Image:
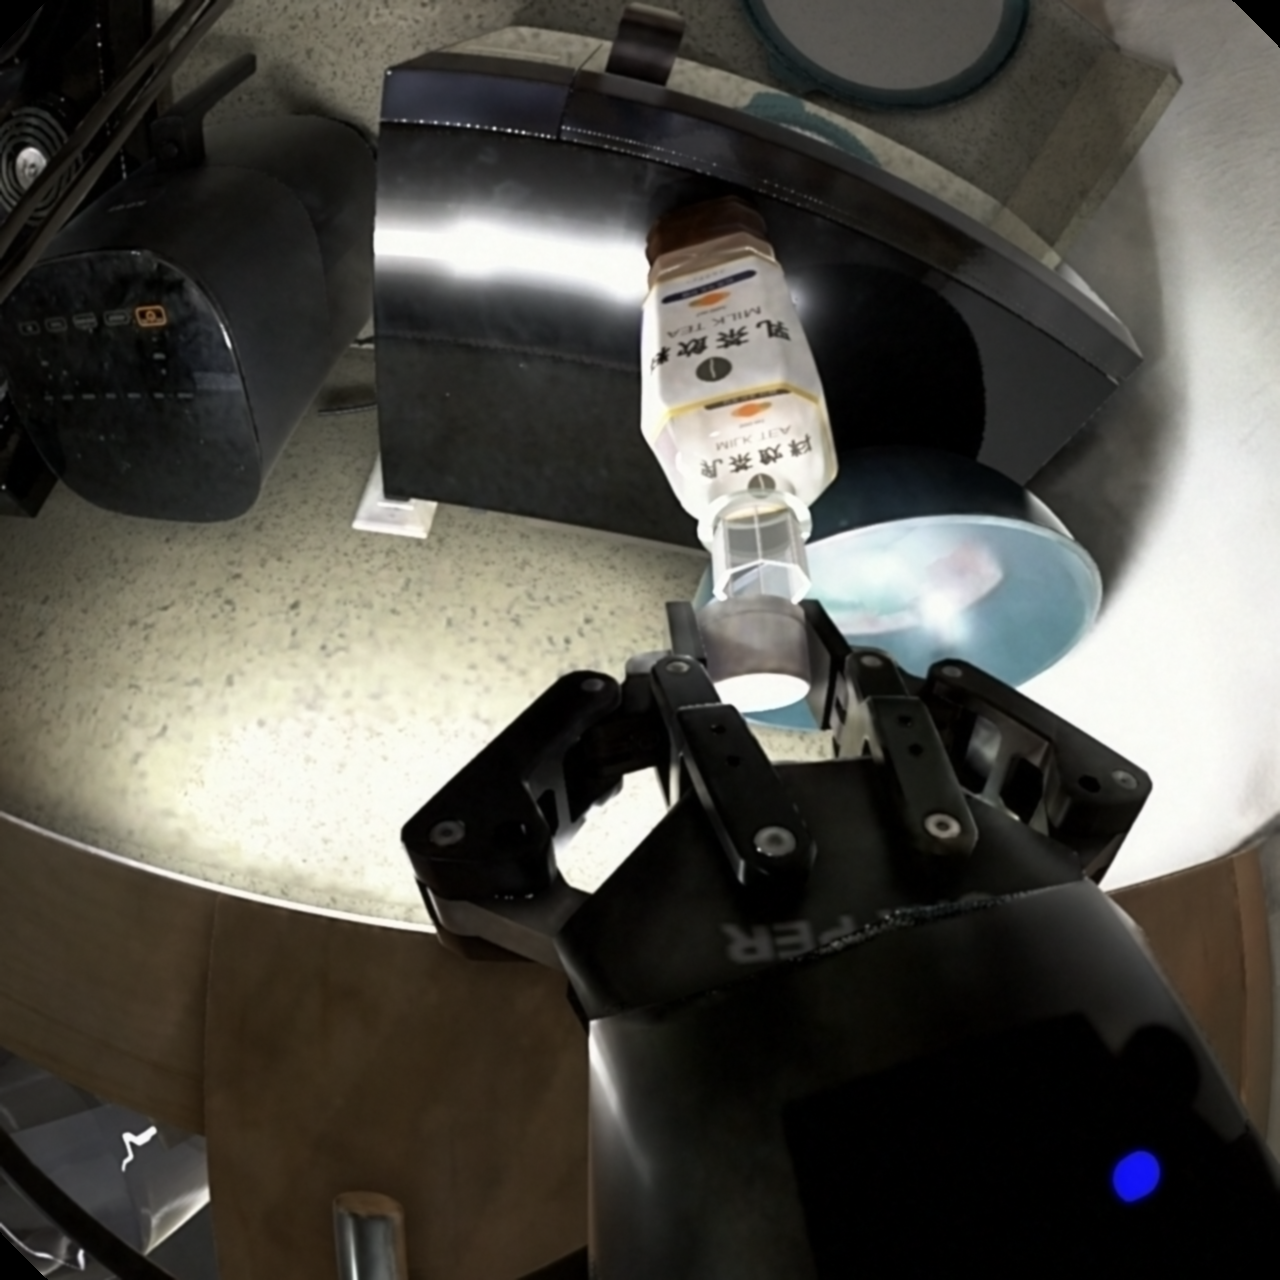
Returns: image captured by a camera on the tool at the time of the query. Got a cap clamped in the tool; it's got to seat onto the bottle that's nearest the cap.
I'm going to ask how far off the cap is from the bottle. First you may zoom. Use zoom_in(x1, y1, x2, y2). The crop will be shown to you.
zoom_in(610, 510, 830, 730)
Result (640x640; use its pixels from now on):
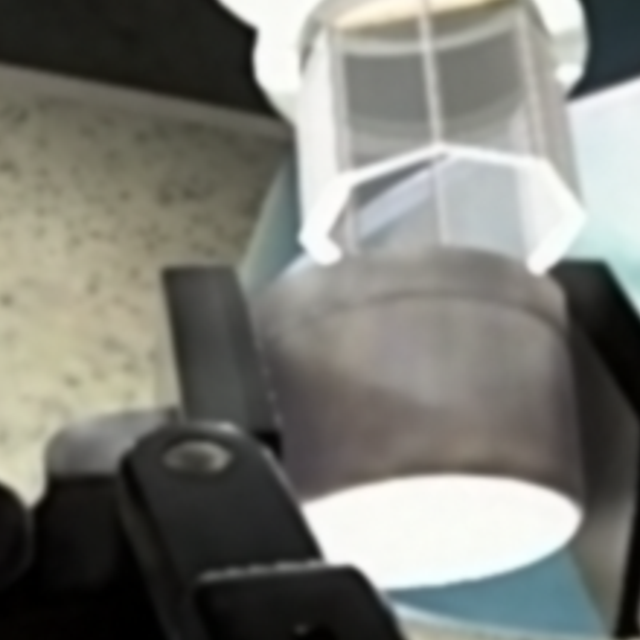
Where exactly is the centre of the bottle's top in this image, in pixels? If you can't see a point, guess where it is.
(444, 228)
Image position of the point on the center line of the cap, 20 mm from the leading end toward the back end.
(416, 518)
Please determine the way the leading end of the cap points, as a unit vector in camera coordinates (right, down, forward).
[-0.02, -0.92, 0.38]
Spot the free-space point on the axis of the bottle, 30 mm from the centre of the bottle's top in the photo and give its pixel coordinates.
(472, 520)
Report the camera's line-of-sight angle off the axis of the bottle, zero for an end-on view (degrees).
57 degrees
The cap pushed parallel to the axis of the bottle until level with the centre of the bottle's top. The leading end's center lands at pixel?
(394, 263)
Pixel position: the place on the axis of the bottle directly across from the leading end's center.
(450, 282)
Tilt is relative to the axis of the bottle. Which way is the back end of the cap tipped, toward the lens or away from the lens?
Away from the lens
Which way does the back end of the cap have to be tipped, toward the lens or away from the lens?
Toward the lens
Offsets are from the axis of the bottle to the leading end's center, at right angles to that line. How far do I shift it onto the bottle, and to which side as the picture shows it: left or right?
5.1 mm to the right
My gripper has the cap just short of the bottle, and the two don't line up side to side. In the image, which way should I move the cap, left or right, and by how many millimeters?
Right, 5.1 mm
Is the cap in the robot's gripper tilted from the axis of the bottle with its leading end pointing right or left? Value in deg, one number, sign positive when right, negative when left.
-1
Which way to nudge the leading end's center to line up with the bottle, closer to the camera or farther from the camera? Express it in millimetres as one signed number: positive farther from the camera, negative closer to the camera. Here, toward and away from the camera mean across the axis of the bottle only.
-5.4
